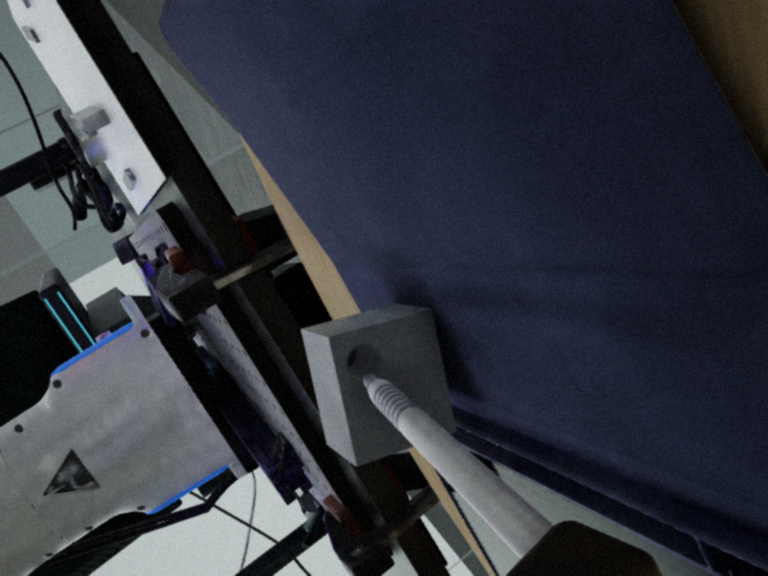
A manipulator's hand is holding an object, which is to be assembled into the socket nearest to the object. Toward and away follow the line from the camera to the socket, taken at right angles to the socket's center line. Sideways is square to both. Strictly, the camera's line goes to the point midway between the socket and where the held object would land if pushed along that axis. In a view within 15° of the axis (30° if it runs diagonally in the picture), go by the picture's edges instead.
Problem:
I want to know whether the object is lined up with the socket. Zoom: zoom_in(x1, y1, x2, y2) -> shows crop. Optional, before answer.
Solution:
zoom_in(300, 310, 430, 440)
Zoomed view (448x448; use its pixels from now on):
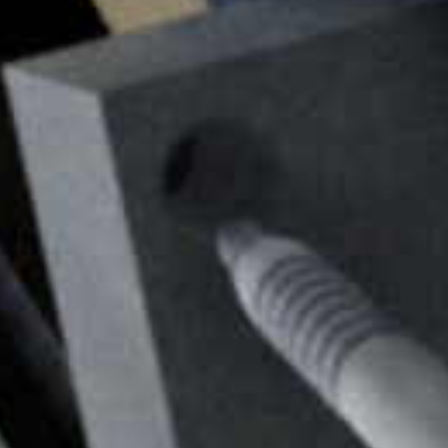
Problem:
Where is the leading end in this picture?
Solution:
x=234, y=238
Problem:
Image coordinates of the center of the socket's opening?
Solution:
x=223, y=179
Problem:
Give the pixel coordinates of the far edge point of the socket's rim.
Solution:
x=278, y=201
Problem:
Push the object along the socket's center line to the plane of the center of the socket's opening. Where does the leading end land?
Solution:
x=208, y=227
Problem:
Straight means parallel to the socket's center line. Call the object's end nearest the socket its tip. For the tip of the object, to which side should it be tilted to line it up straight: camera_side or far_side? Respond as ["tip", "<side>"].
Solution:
["tip", "camera_side"]
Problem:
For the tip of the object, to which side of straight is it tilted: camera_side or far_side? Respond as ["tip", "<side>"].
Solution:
["tip", "far_side"]
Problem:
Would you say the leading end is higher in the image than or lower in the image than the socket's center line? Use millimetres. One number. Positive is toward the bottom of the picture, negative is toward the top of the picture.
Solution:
5.3
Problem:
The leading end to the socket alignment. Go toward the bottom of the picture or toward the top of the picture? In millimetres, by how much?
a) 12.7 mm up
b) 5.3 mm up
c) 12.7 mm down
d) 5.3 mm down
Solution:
b
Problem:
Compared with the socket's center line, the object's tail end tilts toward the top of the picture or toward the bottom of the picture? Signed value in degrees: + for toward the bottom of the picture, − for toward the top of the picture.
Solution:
7
